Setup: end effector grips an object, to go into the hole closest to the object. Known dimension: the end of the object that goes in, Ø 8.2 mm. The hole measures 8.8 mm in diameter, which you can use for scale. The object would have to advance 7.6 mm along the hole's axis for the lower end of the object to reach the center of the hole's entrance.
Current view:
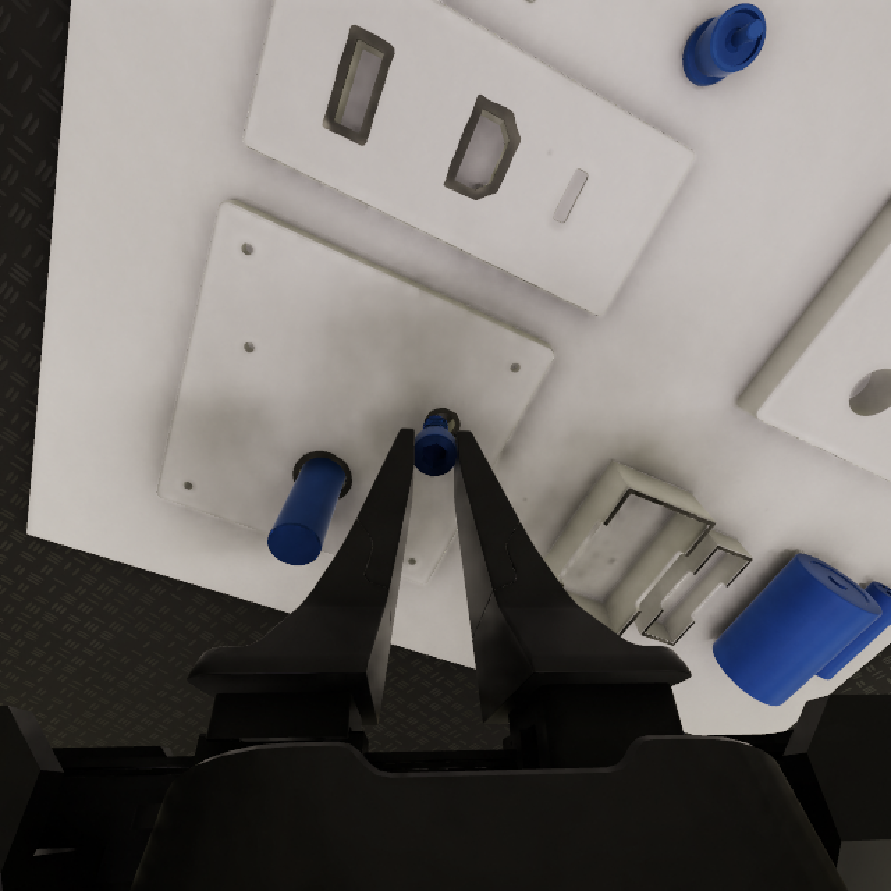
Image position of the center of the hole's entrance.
(442, 424)

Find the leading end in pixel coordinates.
(435, 426)

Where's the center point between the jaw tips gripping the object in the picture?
(430, 439)

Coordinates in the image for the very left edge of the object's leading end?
(423, 426)

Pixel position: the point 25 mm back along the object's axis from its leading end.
(434, 452)

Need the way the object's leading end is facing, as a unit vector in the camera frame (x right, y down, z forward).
[-0.01, -0.33, 0.94]

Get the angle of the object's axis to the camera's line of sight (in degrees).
17 deg

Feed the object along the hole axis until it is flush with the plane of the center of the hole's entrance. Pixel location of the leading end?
(435, 417)

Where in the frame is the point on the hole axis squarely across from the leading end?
(442, 434)

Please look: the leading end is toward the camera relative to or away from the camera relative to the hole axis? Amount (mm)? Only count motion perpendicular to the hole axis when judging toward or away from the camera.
Toward, 3 mm

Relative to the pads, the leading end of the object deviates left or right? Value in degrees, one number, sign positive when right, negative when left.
3

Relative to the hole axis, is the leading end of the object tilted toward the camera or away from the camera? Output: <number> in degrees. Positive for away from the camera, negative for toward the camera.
8

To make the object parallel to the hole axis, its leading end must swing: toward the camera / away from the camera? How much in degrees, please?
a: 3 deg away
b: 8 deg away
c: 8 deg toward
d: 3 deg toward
c

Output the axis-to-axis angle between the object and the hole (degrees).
8 deg
